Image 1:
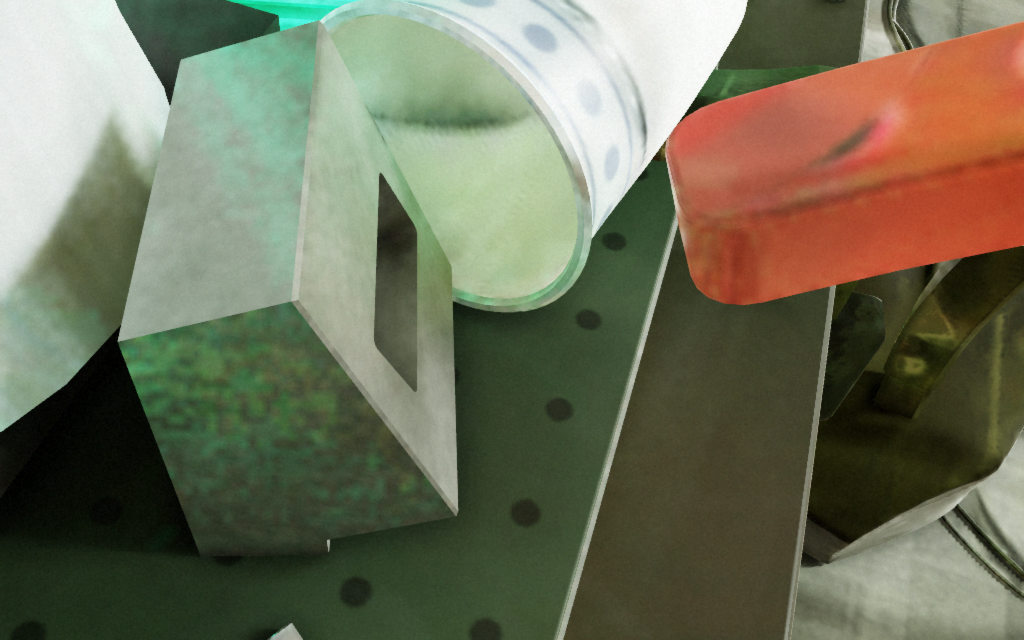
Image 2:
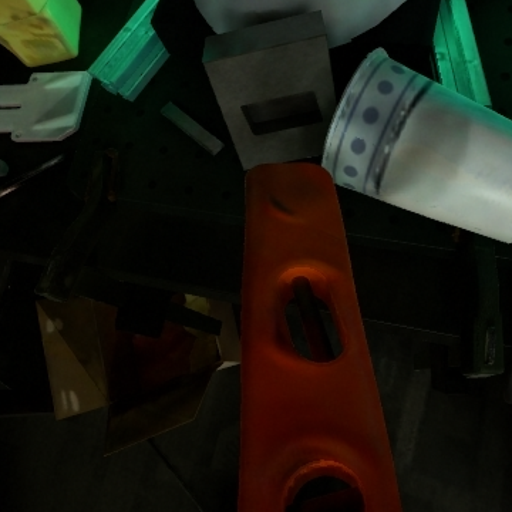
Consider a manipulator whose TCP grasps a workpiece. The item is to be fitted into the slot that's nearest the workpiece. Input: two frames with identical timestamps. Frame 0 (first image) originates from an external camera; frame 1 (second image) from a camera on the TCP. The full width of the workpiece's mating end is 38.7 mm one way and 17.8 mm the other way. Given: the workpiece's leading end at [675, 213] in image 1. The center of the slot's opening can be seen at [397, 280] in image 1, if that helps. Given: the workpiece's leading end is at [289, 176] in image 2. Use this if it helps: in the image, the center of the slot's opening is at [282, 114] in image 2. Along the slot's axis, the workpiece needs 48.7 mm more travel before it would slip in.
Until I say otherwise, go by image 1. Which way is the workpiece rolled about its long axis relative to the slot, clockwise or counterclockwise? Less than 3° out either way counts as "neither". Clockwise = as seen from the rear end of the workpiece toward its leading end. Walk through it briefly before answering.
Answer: Across its leading end, its midline runs from [665, 169] to [685, 255]
Matched to the slot, that would run from [667, 177] to [683, 247]
So it's rolled about 13° clockwise
Final answer: Clockwise

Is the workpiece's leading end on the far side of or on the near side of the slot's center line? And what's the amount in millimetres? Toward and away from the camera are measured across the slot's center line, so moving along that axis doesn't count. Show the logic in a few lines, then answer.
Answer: Image 1: leading end at [675, 213], slot at [397, 280]
Image 2: leading end at [289, 176], slot at [282, 114]
Let g be the gap along the axis, d the offset away from image 1's camera, and s the offset downward in image 1
s ≈ -0.4 mm
In image 1 it looks 46.8 mm out along the axis: 0.96 g + 0.29 d = 46.8
In image 2 it looks 0.7 mm across the axis (right is positive): 0.77 d - 0.64 s = 0.7
Solving: g = 48.6 mm, d = 0.6 mm
Final answer: Far side, 0.6 mm

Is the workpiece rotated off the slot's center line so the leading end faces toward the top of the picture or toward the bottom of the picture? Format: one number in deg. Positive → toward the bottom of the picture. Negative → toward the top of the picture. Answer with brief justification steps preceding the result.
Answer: Leading end at [675, 213]
30 mm back along its center line: [862, 168]
If it were straight, that would be at [862, 170]
The difference has a component of 1.5 px toward the top of the picture
At about 6.3 px/mm, that's 1.5 / 6.3 = 0.2 mm
Its rear end leans asin(0.2 / 30) = 0° that way
Final answer: 0

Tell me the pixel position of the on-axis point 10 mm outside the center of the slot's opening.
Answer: [452, 267]

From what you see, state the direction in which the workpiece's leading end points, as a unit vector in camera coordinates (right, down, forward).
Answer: [-0.96, 0.22, 0.18]

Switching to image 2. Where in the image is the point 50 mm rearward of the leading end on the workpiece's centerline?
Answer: [297, 265]

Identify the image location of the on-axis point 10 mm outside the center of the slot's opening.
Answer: [283, 125]

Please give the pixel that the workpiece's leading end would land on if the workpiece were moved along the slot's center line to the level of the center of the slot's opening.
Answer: [283, 114]

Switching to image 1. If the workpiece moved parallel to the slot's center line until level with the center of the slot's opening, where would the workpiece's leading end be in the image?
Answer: [398, 278]

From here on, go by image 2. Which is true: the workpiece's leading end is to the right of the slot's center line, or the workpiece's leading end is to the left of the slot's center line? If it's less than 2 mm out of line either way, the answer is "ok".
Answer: ok

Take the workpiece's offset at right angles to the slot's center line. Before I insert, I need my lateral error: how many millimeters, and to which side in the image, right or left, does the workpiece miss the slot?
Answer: 0.7 mm, right
